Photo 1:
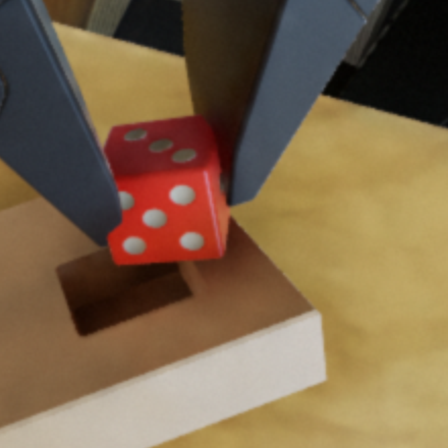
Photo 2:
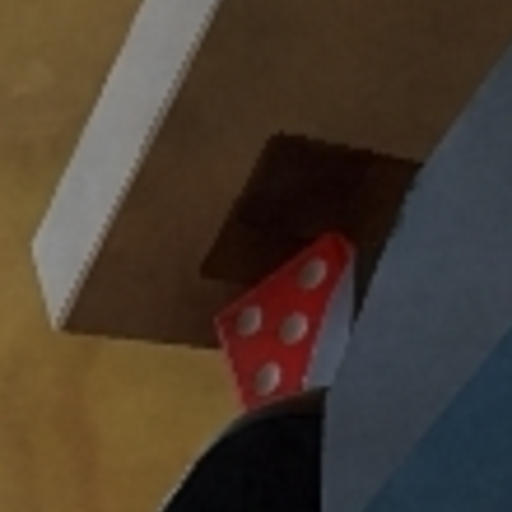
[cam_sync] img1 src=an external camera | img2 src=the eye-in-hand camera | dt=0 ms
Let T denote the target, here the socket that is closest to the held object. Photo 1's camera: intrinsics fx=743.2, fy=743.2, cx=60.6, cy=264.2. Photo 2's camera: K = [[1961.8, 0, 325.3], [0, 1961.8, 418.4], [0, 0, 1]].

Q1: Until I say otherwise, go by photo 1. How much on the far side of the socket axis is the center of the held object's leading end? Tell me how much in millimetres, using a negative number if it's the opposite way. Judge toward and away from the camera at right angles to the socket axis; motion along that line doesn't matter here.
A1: 5.4

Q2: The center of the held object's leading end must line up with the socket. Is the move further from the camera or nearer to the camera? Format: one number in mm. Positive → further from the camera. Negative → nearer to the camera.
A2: -5.4

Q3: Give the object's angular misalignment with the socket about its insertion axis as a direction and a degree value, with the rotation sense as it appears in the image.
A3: clockwise 26 deg

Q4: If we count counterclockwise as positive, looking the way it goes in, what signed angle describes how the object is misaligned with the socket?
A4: -26°

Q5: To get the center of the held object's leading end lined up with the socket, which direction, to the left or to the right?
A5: left

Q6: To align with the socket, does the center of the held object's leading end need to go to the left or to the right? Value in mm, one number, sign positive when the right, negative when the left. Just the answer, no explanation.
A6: -8.1

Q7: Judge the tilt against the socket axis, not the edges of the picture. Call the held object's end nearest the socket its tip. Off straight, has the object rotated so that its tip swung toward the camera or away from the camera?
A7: Away from the camera
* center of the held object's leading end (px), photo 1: [174, 231]
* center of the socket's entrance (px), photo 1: [127, 277]
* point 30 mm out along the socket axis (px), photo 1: [73, 81]
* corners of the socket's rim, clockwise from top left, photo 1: [50, 268], [167, 225], [214, 287], [79, 337]
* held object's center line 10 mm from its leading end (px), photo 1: [162, 174]
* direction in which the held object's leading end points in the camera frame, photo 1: [0.25, 0.76, 0.59]
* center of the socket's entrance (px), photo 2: [314, 221]
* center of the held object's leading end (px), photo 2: [314, 306]
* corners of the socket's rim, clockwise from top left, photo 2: [273, 131], [438, 161], [351, 301], [192, 280]
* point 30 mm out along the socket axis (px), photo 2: [409, 462]
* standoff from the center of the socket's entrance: 2.0 mm
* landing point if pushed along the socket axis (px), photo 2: [308, 292]
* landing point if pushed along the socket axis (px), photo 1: [177, 242]
